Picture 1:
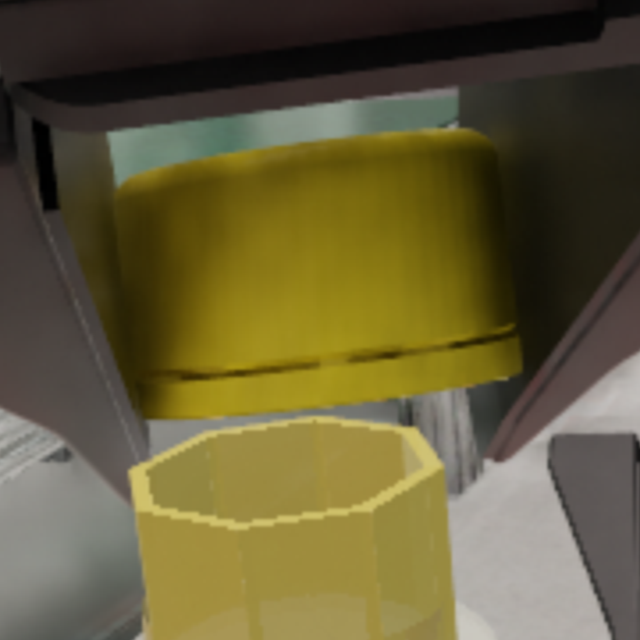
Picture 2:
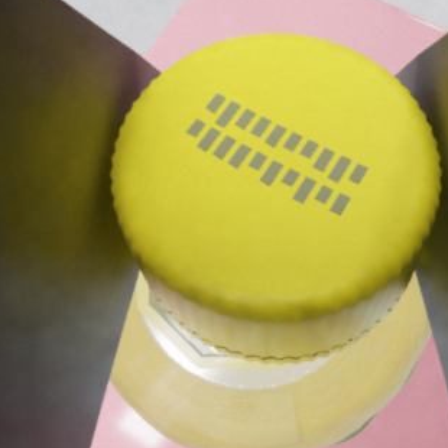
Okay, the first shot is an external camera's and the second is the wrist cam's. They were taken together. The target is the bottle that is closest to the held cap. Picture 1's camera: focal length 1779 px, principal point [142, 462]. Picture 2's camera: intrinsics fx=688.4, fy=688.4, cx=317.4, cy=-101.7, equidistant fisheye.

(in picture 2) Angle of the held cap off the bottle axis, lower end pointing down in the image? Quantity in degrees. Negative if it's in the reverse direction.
+14
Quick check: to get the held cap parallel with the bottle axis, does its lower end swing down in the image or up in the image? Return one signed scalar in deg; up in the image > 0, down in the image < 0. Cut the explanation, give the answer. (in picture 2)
+14
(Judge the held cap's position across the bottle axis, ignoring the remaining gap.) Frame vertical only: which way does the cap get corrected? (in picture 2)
Toward the bottom
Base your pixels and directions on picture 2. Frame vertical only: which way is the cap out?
Toward the top
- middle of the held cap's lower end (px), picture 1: [328, 393]
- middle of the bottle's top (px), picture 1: [281, 468]
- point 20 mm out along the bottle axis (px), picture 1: [255, 227]
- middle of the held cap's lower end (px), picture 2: [277, 233]
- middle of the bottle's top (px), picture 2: [238, 270]
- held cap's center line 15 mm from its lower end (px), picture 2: [276, 177]
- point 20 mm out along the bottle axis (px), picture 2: [223, 251]
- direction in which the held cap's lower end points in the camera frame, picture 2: [-0.04, 0.76, 0.65]
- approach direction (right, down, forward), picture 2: [-0.04, 0.59, 0.81]
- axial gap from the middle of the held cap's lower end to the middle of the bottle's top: 4.5 mm
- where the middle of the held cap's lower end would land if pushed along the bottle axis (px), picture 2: [278, 238]
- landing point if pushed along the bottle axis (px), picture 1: [333, 445]
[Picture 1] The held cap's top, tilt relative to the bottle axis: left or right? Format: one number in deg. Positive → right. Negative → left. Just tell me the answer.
-1
